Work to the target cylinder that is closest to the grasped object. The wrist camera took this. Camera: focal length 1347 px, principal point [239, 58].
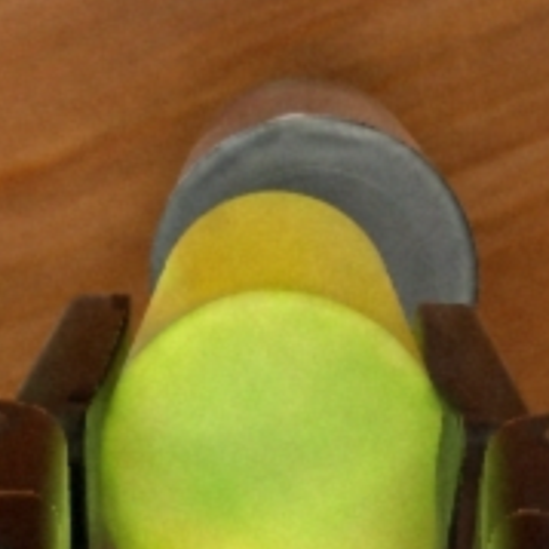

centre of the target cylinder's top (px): [313, 280]
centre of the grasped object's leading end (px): [274, 305]
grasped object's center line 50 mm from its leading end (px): [274, 433]
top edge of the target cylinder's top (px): [314, 115]
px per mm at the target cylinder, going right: 7.7
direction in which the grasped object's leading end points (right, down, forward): [0.03, -0.04, 1.00]
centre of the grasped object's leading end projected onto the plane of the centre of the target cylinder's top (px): [274, 296]
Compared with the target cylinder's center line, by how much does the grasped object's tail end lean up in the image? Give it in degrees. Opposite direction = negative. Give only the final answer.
+1.5
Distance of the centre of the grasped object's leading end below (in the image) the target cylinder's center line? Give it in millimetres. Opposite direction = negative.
+2
